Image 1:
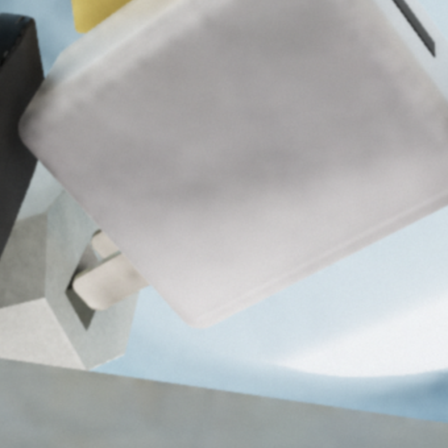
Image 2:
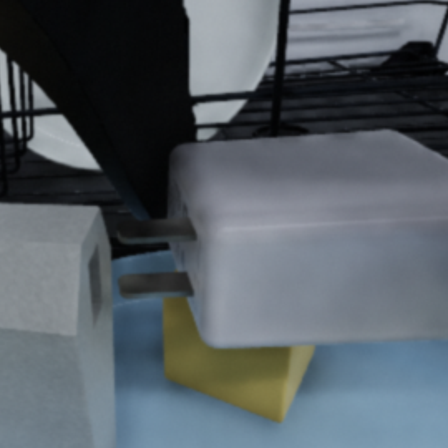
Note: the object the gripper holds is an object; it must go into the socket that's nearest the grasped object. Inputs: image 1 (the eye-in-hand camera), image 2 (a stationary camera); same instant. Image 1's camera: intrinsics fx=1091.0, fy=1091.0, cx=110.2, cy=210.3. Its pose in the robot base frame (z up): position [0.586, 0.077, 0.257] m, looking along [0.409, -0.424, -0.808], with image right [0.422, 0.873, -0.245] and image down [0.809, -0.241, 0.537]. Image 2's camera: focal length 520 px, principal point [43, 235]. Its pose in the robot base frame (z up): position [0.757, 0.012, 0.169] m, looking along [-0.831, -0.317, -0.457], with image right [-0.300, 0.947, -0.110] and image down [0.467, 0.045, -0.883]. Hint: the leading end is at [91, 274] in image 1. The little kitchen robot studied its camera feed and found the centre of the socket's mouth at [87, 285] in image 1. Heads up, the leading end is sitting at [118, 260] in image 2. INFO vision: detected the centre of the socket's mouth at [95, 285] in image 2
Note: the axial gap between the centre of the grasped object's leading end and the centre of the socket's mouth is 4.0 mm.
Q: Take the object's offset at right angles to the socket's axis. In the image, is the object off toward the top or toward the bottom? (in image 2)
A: Top
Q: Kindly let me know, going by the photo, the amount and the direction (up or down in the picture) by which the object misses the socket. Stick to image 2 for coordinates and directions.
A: Up, 5.3 mm
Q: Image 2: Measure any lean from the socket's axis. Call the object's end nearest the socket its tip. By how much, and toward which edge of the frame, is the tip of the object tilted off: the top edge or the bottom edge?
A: 7° toward the bottom edge
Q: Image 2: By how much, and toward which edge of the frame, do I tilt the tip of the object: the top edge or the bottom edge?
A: 7° toward the top edge
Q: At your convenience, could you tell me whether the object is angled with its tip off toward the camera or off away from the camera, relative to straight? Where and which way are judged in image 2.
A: Toward
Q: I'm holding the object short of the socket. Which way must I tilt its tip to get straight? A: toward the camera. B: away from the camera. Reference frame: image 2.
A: B
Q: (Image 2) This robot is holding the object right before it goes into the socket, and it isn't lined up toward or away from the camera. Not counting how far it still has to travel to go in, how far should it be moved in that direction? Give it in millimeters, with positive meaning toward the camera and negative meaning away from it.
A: +1.5 mm
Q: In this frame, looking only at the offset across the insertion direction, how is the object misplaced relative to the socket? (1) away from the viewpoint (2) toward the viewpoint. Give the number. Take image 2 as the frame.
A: 1
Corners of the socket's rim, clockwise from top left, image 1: [88, 241], [108, 279], [86, 331], [64, 292]
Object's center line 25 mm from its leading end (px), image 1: [208, 206]
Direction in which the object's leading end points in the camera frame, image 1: [-0.74, 0.45, 0.50]
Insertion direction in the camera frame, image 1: [-0.87, 0.24, 0.42]
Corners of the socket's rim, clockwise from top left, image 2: [98, 242], [102, 304], [93, 329], [88, 264]
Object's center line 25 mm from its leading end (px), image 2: [246, 254]
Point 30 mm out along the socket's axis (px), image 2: [258, 298]
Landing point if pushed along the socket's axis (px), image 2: [99, 259]
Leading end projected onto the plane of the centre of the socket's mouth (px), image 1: [71, 279]
